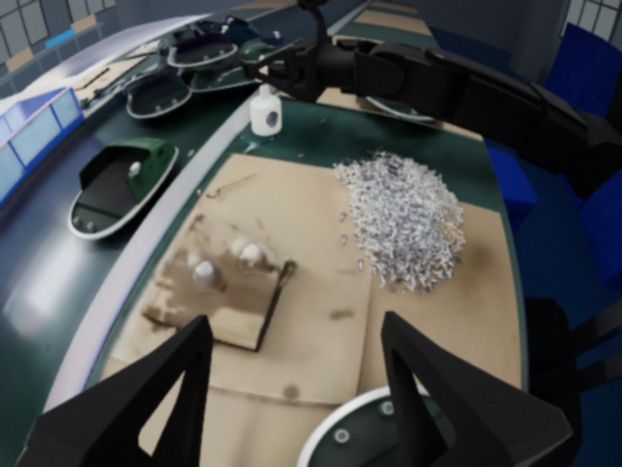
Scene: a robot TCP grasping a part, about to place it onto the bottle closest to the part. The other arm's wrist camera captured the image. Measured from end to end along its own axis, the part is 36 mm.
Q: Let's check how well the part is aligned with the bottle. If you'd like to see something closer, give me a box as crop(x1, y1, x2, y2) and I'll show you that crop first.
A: crop(190, 10, 320, 140)
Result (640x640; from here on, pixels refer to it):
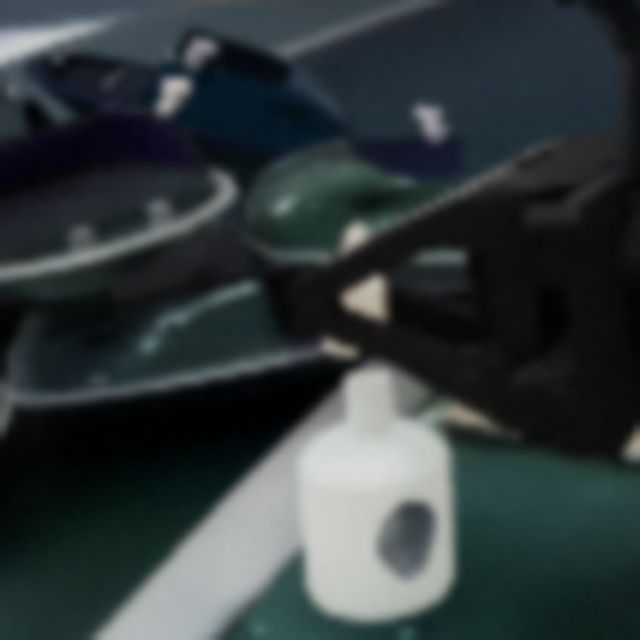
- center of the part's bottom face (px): (355, 344)
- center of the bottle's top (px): (367, 378)
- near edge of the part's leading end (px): (355, 355)
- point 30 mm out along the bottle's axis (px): (360, 283)
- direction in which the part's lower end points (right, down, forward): [-0.06, 0.59, 0.80]
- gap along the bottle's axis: 11.7 mm
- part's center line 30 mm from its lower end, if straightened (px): (347, 247)
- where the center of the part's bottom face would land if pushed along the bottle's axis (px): (358, 380)

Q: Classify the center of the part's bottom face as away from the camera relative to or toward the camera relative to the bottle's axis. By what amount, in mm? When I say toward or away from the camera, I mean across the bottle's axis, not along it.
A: Unclear from this view: somewhere between 14.0 mm toward and 5.0 mm away. I'd look again from closer, or from another side.
